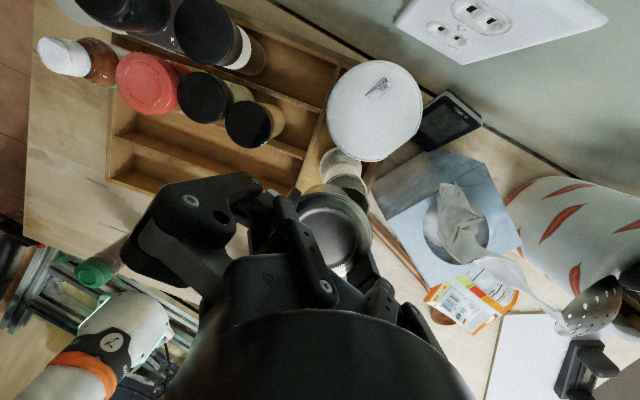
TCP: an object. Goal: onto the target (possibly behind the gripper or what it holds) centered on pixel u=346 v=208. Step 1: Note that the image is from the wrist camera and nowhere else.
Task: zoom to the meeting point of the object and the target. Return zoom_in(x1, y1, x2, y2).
zoom_in(230, 140, 400, 310)
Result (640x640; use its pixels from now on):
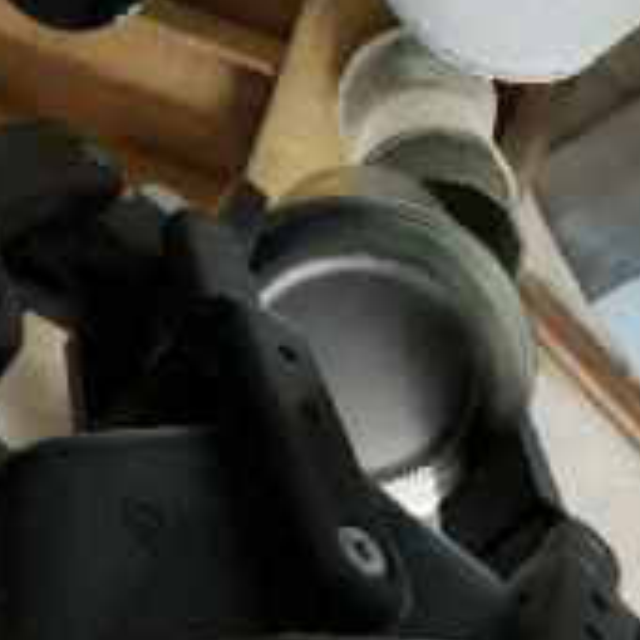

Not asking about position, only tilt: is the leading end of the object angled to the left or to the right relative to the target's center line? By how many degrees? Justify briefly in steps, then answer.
Leading end at (356, 262)
50 mm back along its center line: (352, 353)
If it were straight, that would be at (350, 369)
The difference has a component of 3.1 px to the right
At about 5.35 px/mm, that's 3.1 / 5.35 = 0.6 mm
Its back end leans asin(0.6 / 50) = 1° that way, so its leading end points to the left
Answer: left, 1 deg

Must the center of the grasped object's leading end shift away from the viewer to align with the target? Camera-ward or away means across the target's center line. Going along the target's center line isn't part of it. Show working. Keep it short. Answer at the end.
Leading end at (356, 262), target at (438, 256)
Gap along the axis ≈ 6.9 mm
Pushed straight on, it lands at (357, 251)
Its miss has a component of 9.0 px toward the viewer
Scale that way ≈ 3.79 px/mm
Offset = 9.0 / 3.79 = 2.4 mm
Answer: yes

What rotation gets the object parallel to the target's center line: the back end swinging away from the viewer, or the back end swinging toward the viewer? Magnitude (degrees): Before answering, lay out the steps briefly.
Leading end at (356, 262)
50 mm back along its center line: (352, 353)
If it were straight, that would be at (350, 369)
The difference has a component of 15.8 px toward the viewer
At about 4.72 px/mm, that's 15.8 / 4.72 = 3.3 mm
Its back end leans asin(3.3 / 50) = 4° that way, so its leading end points away from the viewer
Answer: away, 4 deg
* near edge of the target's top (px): (435, 173)
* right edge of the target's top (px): (526, 252)
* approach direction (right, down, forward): [0.04, -0.36, 0.93]
